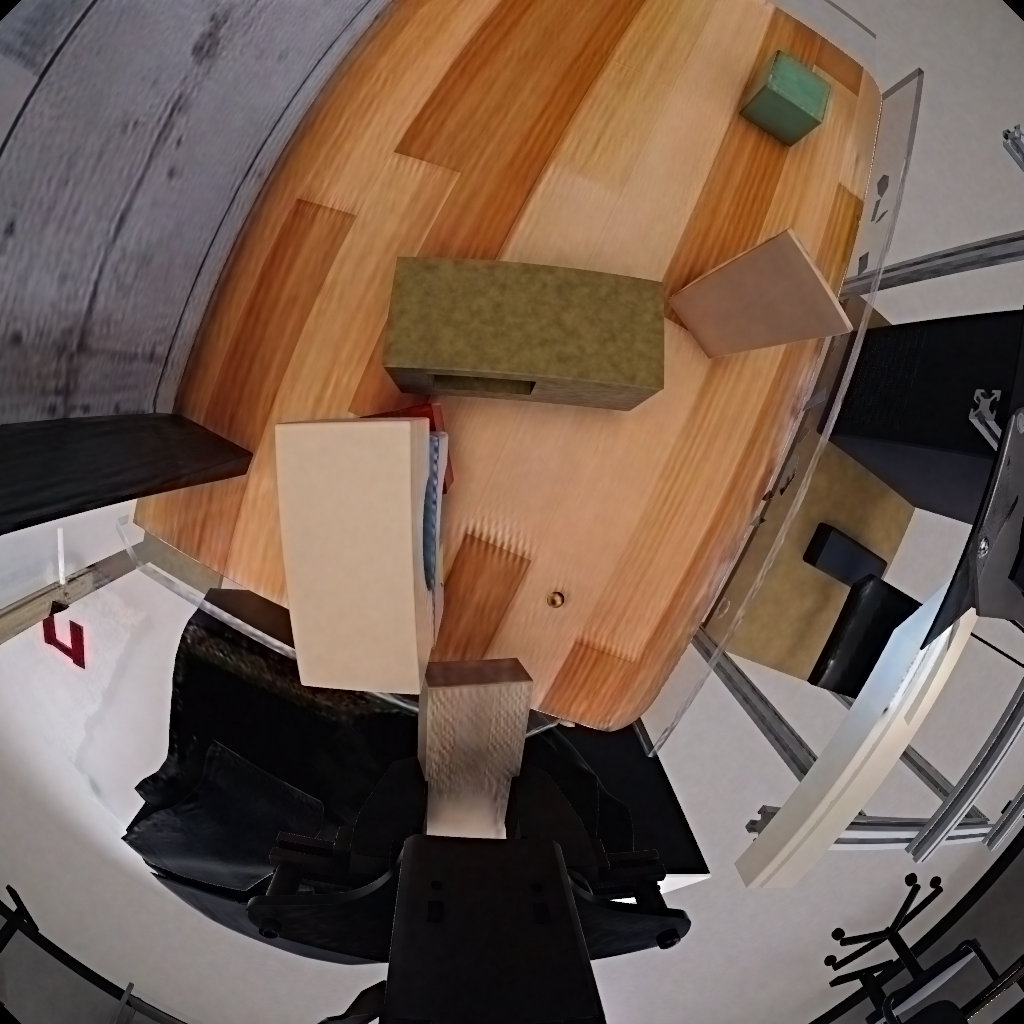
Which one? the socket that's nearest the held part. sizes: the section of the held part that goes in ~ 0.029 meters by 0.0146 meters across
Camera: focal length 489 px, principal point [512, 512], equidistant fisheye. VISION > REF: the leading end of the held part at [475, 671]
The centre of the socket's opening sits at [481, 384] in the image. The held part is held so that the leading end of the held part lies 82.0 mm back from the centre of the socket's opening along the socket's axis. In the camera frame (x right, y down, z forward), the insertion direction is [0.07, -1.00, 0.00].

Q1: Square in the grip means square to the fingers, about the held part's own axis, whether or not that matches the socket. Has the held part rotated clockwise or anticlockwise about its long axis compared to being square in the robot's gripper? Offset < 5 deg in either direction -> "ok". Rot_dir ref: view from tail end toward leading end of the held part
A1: Clockwise
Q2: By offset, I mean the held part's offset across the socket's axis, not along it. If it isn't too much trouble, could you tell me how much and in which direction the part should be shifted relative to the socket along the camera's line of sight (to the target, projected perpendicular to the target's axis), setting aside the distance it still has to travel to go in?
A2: 14.9 mm away from the camera
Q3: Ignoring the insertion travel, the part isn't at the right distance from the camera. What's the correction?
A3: Move it farther from the camera.
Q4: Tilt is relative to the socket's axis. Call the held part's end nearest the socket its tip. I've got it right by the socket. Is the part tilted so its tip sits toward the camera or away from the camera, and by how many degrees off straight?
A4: Tip toward the camera, 10.8°
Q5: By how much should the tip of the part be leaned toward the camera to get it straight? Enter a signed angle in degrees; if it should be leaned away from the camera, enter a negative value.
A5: -10.8°
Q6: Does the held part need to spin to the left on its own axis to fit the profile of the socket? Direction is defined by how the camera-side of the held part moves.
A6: Yes
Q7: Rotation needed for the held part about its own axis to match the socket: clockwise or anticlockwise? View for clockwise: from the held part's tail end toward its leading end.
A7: Anticlockwise
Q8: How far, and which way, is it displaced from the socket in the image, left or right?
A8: 4.1 mm right
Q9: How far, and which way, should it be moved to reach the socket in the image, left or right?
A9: 4.1 mm left
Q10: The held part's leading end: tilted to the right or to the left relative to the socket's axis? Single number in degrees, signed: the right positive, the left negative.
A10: 1.2
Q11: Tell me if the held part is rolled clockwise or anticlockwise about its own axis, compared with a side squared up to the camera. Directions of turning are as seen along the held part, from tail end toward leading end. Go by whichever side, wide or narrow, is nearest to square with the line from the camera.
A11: Clockwise
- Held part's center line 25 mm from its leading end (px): [469, 741]
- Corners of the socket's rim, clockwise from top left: [426, 373], [536, 381], [530, 395], [432, 388]
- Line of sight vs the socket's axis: 75.6 deg
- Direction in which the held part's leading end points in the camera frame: [0.10, -0.98, -0.19]
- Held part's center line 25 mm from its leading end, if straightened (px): [471, 750]
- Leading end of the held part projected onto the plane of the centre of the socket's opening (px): [496, 372]
